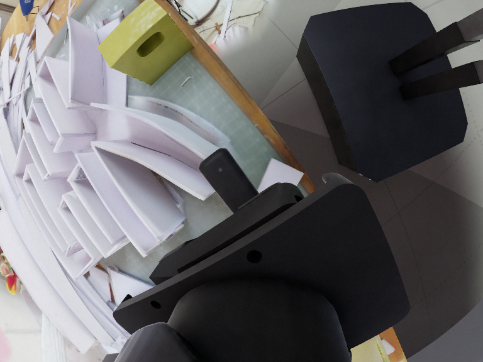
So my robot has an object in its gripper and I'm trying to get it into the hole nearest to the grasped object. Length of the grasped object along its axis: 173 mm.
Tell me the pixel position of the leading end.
[210, 155]
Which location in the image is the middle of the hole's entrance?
[150, 44]
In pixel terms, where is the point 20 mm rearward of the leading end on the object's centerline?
[227, 178]
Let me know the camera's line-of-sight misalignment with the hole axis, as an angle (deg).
51
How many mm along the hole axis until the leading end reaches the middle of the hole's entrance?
106.0 mm
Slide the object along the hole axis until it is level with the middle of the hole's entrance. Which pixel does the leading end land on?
[133, 56]
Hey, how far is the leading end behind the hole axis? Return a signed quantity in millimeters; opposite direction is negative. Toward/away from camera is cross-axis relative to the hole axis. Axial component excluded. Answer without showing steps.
-2.1
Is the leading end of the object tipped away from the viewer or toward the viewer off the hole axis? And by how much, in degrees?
3° toward
